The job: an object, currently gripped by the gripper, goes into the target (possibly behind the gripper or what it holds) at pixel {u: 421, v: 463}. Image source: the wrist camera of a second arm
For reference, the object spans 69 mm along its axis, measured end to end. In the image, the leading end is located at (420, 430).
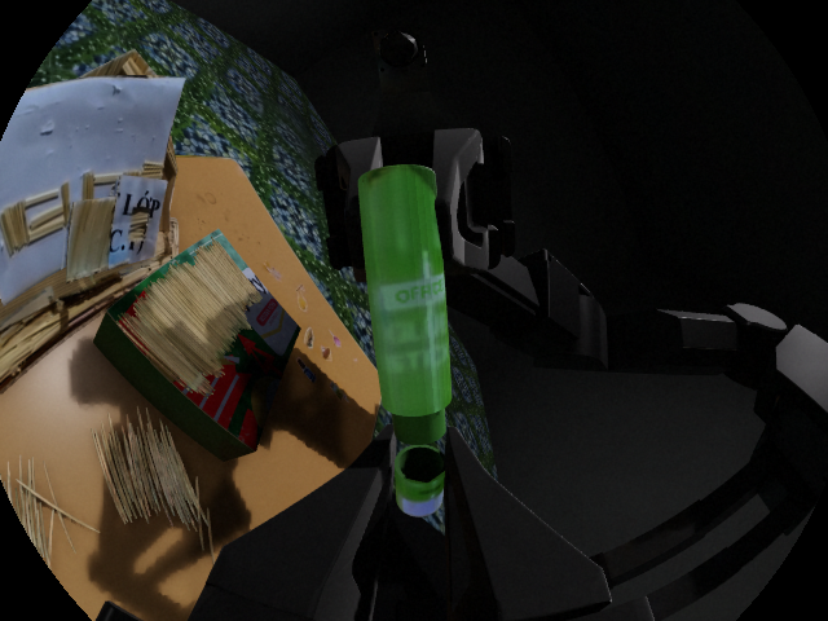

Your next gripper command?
Tilt the object's tail end 6.1° right and 11.0° towards the camera, pivoting on its leading end. Shift the object 1 mm right and 9 mm away from the camera. Then push it straight in.
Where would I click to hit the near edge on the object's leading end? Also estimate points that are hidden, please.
(418, 445)
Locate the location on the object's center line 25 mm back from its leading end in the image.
(412, 347)
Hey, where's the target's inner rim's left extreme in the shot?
(398, 462)
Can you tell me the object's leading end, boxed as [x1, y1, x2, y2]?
[394, 417, 445, 445]
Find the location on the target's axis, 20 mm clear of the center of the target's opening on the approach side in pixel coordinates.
(422, 423)
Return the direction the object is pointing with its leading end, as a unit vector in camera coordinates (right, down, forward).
[0.09, 0.98, 0.19]
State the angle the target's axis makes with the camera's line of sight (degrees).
39.6
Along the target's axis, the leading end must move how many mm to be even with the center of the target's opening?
26 mm
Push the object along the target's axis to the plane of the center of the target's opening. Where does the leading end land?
(418, 482)
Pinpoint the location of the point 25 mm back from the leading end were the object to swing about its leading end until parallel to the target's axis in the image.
(422, 355)
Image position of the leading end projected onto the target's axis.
(423, 410)
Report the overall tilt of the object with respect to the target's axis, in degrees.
12.5
